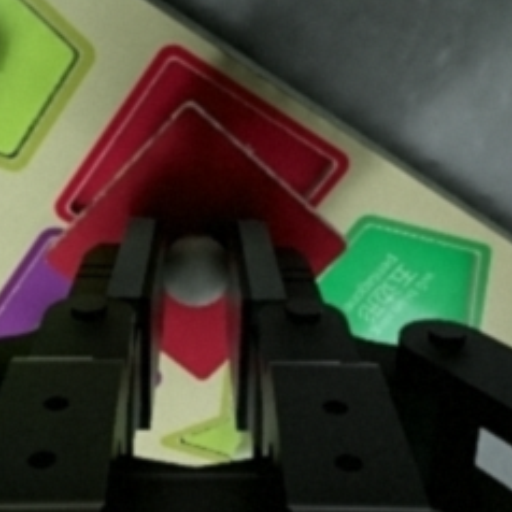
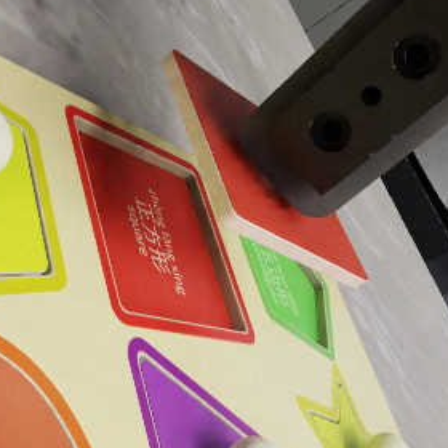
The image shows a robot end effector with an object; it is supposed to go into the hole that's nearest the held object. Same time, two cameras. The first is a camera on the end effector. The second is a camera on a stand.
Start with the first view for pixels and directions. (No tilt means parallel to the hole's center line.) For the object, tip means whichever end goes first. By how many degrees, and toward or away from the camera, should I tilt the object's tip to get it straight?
6 degrees, toward the camera.
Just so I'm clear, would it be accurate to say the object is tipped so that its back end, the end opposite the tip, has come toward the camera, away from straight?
Yes
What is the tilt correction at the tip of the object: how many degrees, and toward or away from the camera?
6° toward the camera
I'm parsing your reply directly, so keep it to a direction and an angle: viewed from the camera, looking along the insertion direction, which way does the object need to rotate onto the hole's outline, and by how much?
counterclockwise 8°
